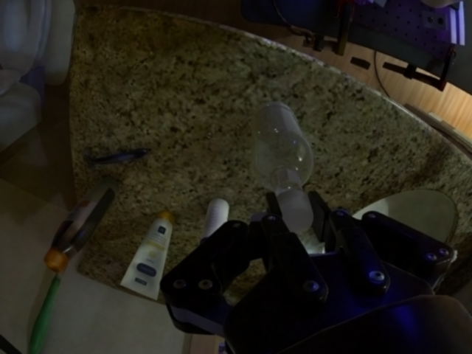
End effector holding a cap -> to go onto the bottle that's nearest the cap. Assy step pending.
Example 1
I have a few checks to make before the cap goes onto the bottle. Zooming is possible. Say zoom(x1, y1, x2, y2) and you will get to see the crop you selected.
zoom(240, 160, 340, 260)
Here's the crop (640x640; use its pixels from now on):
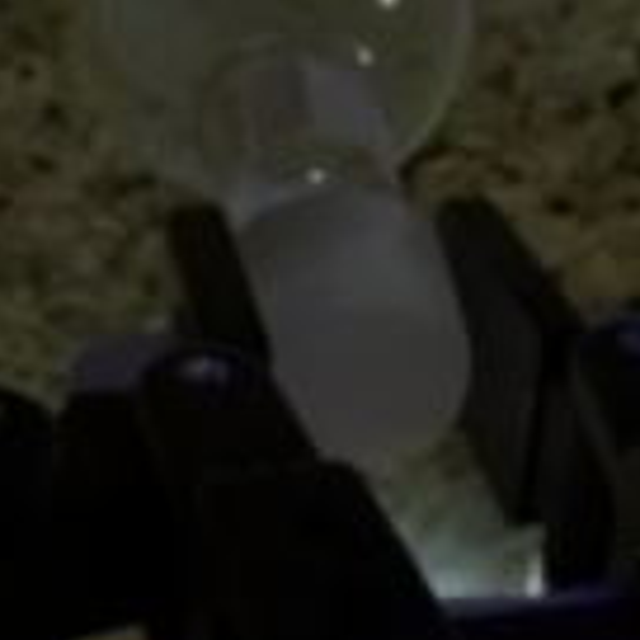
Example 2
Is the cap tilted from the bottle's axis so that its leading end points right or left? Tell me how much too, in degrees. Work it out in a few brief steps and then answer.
Leading end at [328, 282]
10 mm back along its center line: [341, 341]
If it were straight, that would be at [339, 340]
The difference has a component of 1.5 px right
At about 8.93 px/mm, that's 1.5 / 8.93 = 0.2 mm
Its back end leans asin(0.2 / 10) = 1° that way, so its leading end points left
So: left, 1°
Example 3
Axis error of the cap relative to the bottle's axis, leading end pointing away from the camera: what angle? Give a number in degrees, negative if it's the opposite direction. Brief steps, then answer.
If it were straight, the cap would be seen about 42° from end-on
It's seen about 43° from end-on
Its back end leans 43 - 42 = 1° farther from the camera, so its leading end points closer to the camera
So: -1
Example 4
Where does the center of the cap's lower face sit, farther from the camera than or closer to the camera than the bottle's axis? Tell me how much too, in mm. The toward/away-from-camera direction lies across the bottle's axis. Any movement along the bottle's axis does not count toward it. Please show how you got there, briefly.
Leading end at [328, 282], bottle at [313, 201]
Gap along the axis ≈ 12.9 mm
Pushed straight on, it lands at [314, 214]
Its miss has a component of 12.9 px farther from the camera
Scale that way ≈ 6.36 px/mm
Offset = 12.9 / 6.36 = 2.0 mm
So: farther, 2.0 mm
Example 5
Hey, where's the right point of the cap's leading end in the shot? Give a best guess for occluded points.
[444, 255]
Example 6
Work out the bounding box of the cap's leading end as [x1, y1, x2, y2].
[209, 187, 444, 367]
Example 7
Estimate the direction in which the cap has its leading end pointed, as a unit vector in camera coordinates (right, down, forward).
[0.03, -0.57, 0.82]
